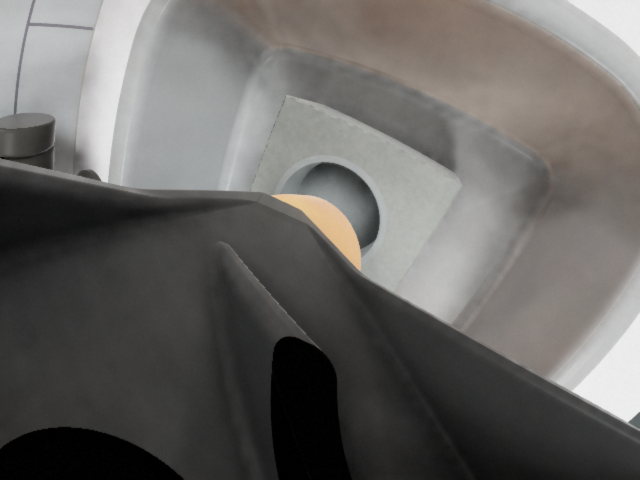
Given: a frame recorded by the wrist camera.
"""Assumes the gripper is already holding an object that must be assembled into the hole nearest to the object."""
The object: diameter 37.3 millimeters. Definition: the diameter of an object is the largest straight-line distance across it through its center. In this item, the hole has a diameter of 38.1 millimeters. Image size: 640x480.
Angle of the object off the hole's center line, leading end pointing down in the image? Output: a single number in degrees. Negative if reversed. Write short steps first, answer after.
Leading end at (304, 256)
10 mm back along its center line: (286, 262)
If it were straight, that would be at (289, 269)
The difference has a component of 6.2 px up in the image
At about 3.3 px/mm, that's 6.2 / 3.3 = 1.9 mm
Its tail end leans asin(1.9 / 10) = 11° that way, so its leading end points down in the image
So: 11
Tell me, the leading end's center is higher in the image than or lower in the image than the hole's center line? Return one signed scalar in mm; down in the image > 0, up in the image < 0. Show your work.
Leading end at (304, 256), hole at (325, 217)
Gap along the axis ≈ 17.5 mm
Pushed straight in, it lands at (324, 238)
Its miss has a component of 21.9 px down in the image
Scale that way ≈ 2.72 px/mm
Offset = 21.9 / 2.72 = 8.1 mm
So: 8.1
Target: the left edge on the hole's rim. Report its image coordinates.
(277, 212)
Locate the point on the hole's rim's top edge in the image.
(325, 161)
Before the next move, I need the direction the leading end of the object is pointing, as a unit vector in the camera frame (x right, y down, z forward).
[0.43, -0.11, 0.89]
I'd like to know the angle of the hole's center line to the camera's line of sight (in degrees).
25
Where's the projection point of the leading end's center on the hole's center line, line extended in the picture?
(304, 231)
